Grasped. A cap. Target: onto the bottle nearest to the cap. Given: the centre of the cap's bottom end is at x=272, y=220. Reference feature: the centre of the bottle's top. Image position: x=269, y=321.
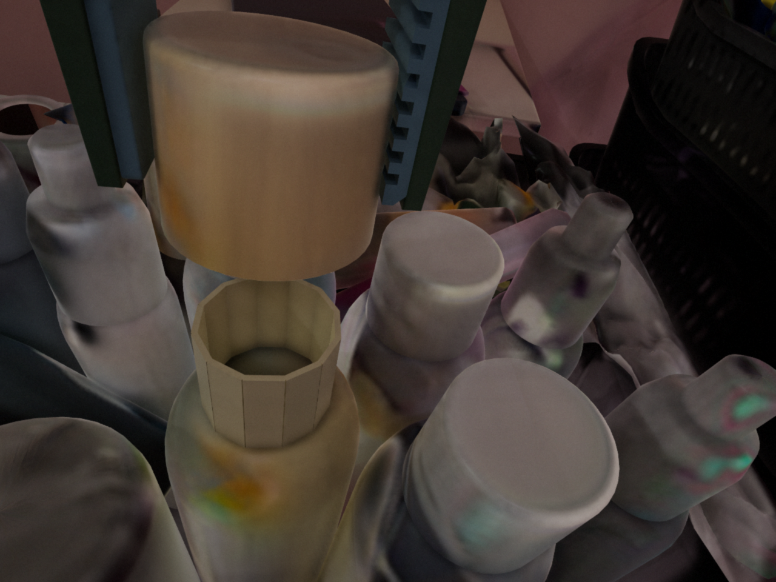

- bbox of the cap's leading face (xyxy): [161, 174, 372, 283]
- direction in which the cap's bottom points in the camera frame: [-0.17, 0.77, 0.61]
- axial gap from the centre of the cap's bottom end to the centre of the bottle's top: 27.2 mm
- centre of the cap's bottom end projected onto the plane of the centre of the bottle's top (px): x=270, y=314

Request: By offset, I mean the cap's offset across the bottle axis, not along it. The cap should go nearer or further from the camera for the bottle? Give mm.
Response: Nearer, 2.1 mm.

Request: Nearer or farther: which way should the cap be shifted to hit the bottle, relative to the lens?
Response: Nearer

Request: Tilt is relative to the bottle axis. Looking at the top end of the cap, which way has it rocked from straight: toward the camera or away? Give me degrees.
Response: Away from the camera, 5°
